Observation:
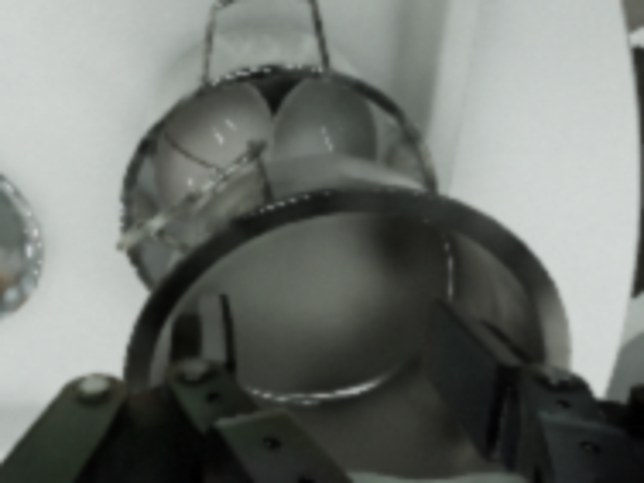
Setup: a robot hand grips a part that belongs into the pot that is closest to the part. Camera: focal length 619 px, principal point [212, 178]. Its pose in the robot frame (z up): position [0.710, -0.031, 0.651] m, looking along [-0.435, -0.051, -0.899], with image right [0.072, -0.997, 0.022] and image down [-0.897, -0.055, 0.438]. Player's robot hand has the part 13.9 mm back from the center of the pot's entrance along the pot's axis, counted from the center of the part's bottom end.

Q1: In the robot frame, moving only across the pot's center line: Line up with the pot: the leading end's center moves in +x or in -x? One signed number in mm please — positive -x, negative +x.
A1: -13.8
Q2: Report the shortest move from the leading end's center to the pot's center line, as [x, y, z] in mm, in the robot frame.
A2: [13.8, 9.9, 0.0]
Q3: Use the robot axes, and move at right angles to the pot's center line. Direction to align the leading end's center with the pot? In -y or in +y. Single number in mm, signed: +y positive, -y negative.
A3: 9.9
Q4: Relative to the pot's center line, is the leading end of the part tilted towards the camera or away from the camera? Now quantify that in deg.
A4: Away, 4°
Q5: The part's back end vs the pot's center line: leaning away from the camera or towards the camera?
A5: Towards
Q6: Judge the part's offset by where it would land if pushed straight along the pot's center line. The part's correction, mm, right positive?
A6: -4.6 mm
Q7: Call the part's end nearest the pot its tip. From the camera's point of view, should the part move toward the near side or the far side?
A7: Toward the near side.
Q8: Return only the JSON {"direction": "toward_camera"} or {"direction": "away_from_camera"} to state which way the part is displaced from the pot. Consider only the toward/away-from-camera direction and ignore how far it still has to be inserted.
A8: {"direction": "away_from_camera"}
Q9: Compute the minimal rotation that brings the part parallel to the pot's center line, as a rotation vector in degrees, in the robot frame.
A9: [1, -4, 0]
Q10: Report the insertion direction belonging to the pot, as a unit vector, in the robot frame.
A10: [0.00, 0.00, -1.00]
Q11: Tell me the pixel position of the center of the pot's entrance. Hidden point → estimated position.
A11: [279, 221]
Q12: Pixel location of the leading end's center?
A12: [313, 287]
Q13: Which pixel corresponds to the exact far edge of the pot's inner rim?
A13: [309, 334]
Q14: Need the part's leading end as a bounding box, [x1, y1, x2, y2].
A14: [172, 154, 454, 400]
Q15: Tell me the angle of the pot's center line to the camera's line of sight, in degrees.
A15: 31°
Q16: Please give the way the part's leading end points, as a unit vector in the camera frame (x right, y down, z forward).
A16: [-0.02, -0.37, 0.93]
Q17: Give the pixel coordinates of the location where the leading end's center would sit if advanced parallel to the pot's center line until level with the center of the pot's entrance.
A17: [305, 261]
